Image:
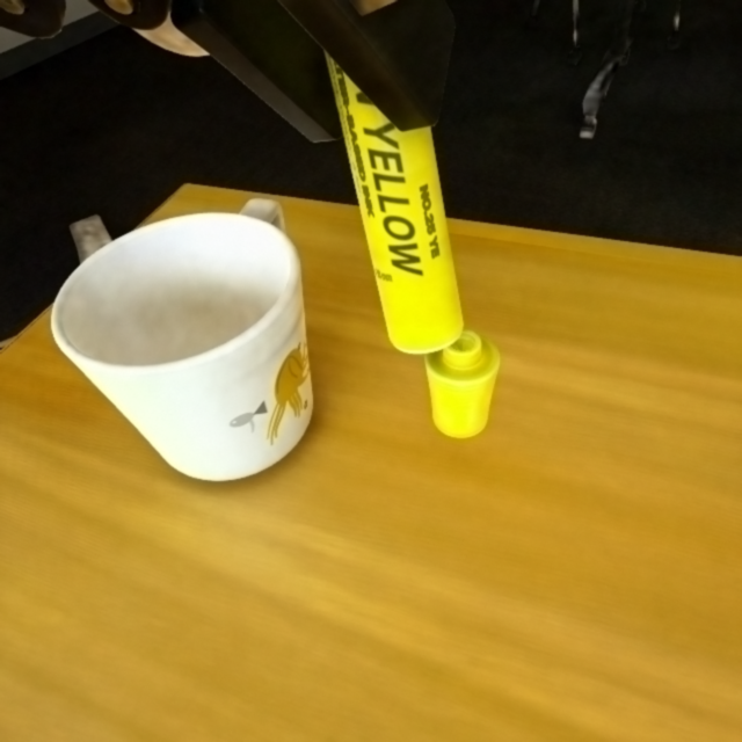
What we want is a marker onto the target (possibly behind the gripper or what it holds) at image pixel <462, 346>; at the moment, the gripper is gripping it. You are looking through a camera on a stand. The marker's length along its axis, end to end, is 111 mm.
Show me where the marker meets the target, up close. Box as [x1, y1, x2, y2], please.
[310, 210, 510, 410]
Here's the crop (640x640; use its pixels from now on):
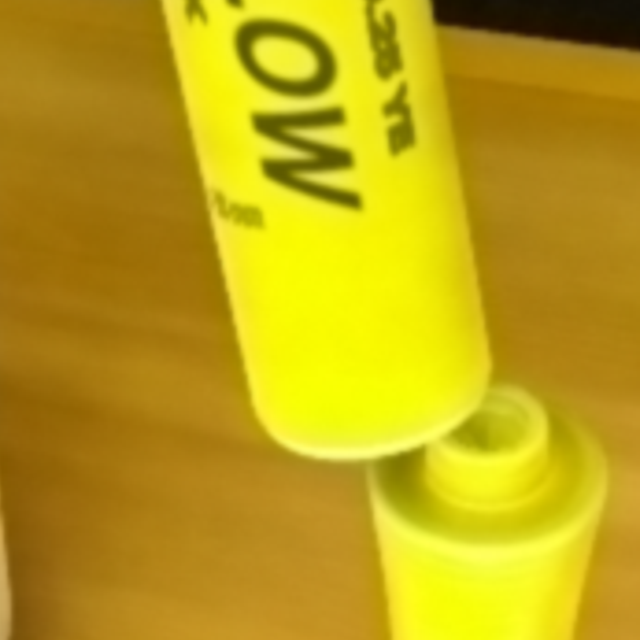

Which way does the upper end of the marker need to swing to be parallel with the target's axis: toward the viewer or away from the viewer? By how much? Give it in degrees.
Toward, 13.2°

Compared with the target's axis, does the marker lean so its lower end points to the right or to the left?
Right

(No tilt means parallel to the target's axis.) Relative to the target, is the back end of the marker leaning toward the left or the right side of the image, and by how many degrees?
Toward the left side, 8.8 degrees

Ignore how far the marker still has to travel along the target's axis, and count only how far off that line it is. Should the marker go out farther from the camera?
No

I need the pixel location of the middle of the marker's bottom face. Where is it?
[374, 399]

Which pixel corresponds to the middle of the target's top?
[488, 435]

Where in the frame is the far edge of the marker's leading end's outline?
[381, 340]

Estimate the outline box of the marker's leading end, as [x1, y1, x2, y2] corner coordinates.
[259, 339, 492, 465]

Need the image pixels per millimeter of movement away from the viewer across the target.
9.3

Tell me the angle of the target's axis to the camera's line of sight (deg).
44.6°

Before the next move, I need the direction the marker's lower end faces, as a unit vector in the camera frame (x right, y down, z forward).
[0.22, 0.81, 0.54]

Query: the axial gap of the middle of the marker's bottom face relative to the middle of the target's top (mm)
2.6 mm

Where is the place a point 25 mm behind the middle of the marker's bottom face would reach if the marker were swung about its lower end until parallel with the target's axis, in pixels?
[366, 131]

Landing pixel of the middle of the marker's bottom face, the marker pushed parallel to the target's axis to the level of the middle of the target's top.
[375, 423]
